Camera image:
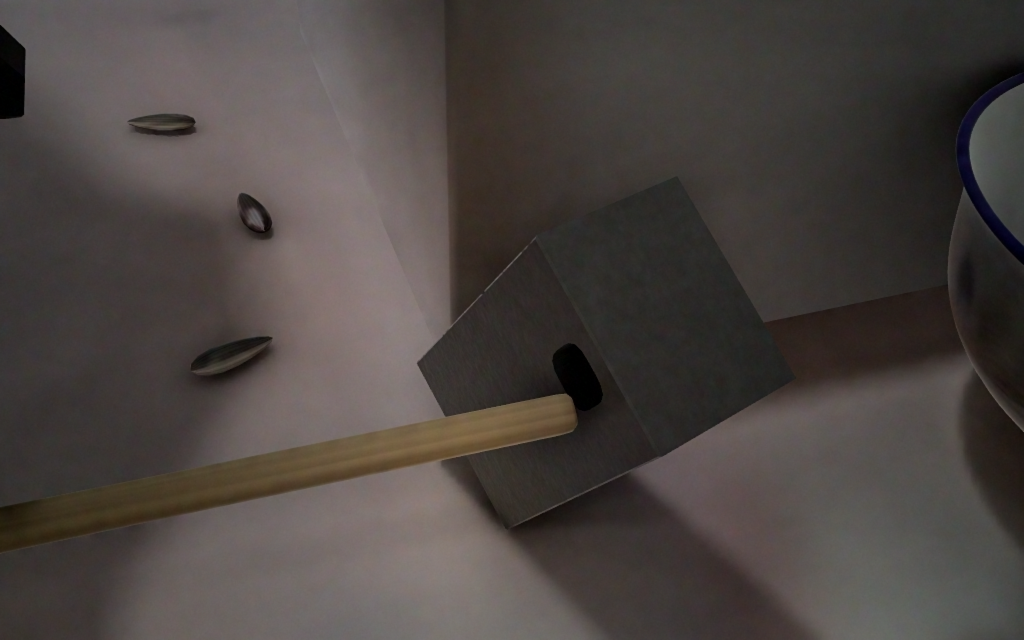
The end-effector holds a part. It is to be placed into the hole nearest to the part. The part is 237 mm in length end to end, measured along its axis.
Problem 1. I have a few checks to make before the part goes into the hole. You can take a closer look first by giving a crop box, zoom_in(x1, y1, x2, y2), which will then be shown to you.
zoom_in(420, 270, 670, 520)
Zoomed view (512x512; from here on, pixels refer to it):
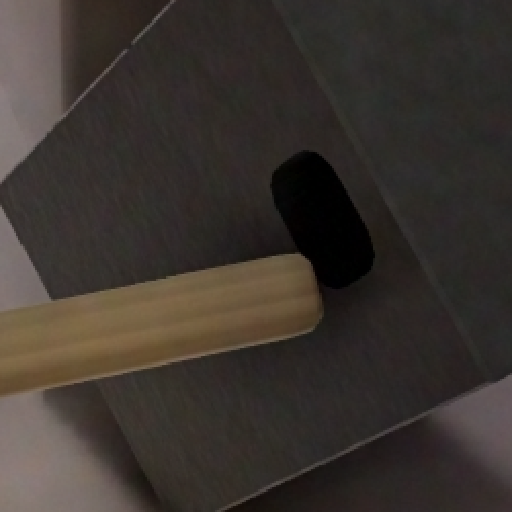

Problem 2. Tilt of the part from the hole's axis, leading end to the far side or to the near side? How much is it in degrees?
near side, 15°

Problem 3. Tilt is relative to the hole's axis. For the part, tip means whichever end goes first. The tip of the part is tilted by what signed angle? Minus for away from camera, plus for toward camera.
+15°

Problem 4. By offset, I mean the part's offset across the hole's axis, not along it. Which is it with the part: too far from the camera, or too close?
Too far from the camera, 2.6 mm.

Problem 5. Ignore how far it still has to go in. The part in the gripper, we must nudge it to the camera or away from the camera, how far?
To the camera, 2.6 mm.
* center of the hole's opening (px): x=321, y=220
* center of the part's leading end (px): x=315, y=290
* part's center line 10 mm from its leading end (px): x=203, y=313
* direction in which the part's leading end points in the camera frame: [0.96, -0.18, 0.20]
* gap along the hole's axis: 0.22 cm
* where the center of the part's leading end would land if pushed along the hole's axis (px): x=335, y=279
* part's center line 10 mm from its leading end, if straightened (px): x=223, y=339
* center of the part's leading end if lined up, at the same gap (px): x=301, y=230
